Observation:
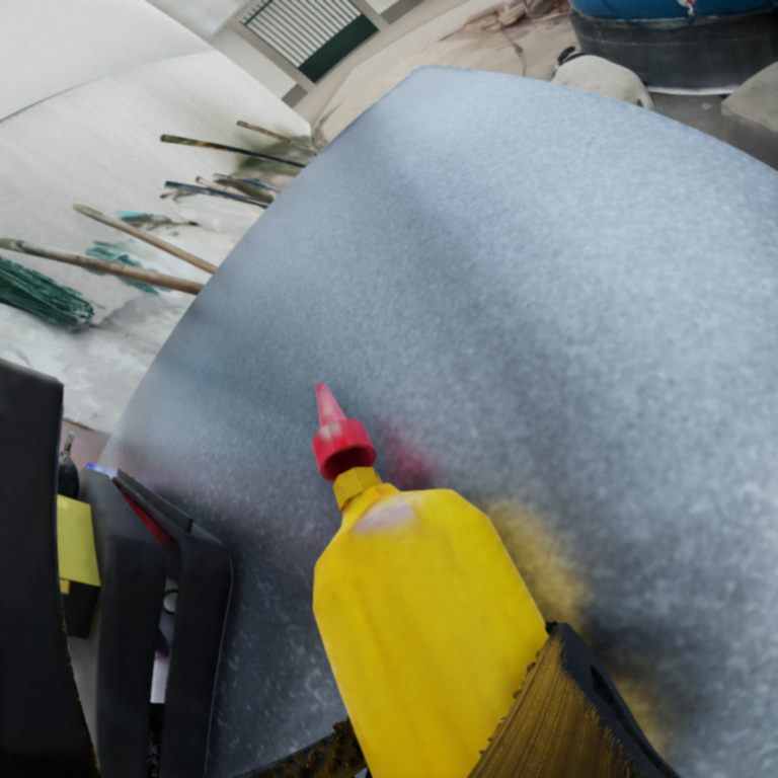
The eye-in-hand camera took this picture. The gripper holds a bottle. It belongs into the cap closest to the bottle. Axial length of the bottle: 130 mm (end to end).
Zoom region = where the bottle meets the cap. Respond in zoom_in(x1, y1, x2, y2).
zoom_in(200, 410, 450, 660)
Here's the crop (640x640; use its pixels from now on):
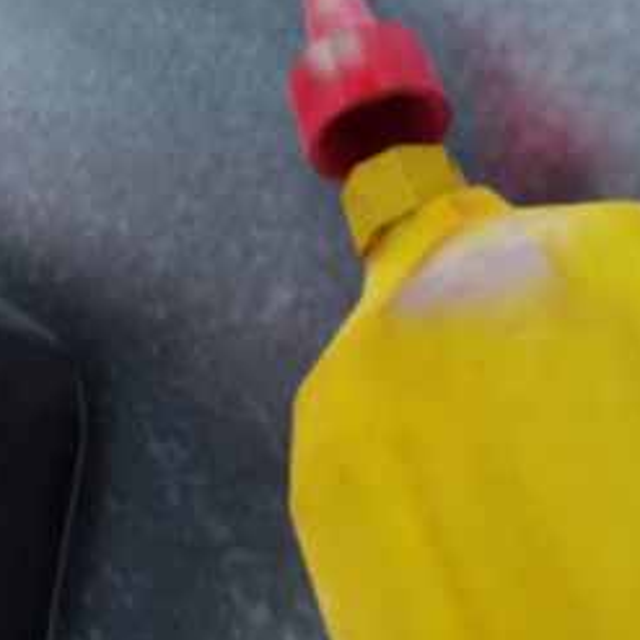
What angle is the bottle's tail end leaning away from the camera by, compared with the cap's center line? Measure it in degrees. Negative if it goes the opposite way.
-1
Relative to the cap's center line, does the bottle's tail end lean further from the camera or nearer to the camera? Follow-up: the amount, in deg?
nearer, 1 degree
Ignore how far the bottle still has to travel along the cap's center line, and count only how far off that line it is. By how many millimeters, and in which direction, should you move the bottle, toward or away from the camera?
2.0 mm toward the camera
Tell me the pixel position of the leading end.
(400, 180)
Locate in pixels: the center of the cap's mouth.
(380, 136)
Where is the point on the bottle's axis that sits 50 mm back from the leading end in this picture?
(543, 559)
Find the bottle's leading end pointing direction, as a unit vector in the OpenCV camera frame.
[-0.33, -0.66, 0.68]
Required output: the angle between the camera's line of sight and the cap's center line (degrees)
57 degrees
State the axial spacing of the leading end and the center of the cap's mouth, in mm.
5.9 mm
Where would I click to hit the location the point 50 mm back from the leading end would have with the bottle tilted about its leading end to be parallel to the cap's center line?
(550, 558)
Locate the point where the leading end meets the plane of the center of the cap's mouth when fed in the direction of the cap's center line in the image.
(386, 143)
